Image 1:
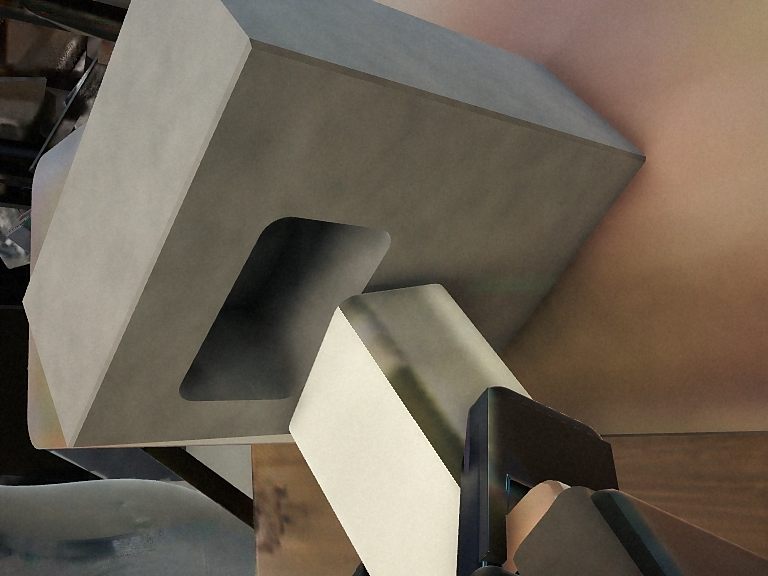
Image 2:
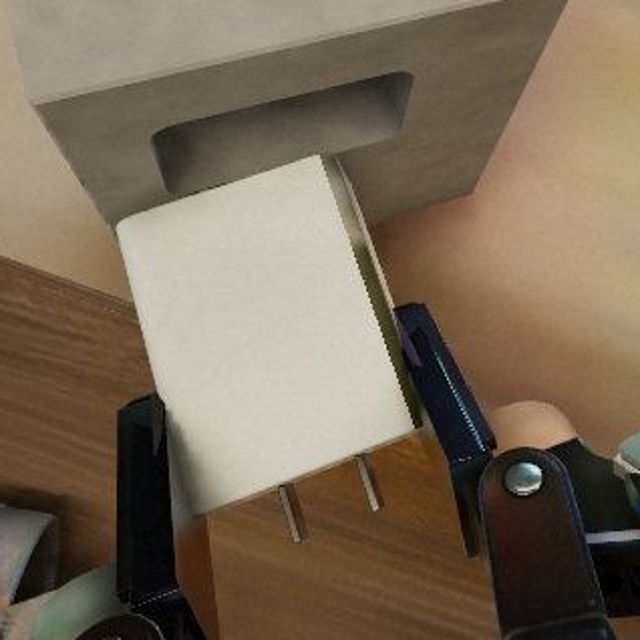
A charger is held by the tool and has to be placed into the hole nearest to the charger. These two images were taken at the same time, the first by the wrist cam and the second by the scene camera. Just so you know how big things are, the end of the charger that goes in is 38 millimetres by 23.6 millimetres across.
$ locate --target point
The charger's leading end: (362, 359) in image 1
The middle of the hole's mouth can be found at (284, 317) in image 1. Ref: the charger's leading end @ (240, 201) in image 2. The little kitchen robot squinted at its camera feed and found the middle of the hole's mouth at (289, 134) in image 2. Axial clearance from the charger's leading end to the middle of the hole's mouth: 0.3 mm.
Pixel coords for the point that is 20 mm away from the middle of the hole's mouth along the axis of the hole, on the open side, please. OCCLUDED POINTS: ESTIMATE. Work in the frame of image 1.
(336, 408)
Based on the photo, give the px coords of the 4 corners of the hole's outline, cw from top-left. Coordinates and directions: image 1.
(268, 213), (399, 231), (297, 398), (171, 402)
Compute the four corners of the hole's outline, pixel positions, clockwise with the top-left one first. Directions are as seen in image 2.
(143, 131), (417, 65), (400, 135), (170, 198)
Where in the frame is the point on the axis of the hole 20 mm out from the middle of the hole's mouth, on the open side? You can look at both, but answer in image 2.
(328, 249)
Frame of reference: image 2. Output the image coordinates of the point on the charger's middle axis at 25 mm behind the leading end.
(280, 335)
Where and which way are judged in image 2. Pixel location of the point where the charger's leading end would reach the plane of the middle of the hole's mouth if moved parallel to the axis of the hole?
(239, 200)
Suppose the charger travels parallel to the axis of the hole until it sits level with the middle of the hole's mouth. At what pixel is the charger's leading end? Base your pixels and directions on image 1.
(362, 358)
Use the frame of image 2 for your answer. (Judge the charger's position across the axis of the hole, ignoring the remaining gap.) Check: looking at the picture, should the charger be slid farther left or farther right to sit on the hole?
Farther right
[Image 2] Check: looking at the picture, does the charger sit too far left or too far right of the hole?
Too far left
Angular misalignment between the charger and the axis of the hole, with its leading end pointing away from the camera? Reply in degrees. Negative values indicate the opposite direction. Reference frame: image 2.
-1
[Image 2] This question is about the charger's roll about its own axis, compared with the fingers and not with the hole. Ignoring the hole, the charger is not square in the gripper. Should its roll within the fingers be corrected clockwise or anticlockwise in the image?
Clockwise
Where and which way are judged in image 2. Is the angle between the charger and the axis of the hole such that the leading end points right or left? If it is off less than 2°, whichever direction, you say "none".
none
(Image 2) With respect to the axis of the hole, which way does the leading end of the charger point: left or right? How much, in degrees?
0°
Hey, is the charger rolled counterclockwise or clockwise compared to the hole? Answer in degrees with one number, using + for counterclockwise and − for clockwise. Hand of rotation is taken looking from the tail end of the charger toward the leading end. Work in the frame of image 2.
+12
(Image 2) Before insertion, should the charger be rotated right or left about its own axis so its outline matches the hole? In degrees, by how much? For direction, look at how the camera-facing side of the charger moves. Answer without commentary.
12° right
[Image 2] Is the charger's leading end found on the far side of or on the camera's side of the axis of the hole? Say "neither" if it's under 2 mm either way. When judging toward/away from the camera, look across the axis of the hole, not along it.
far side
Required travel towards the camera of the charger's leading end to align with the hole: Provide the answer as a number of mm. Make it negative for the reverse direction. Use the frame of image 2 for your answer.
+21.3
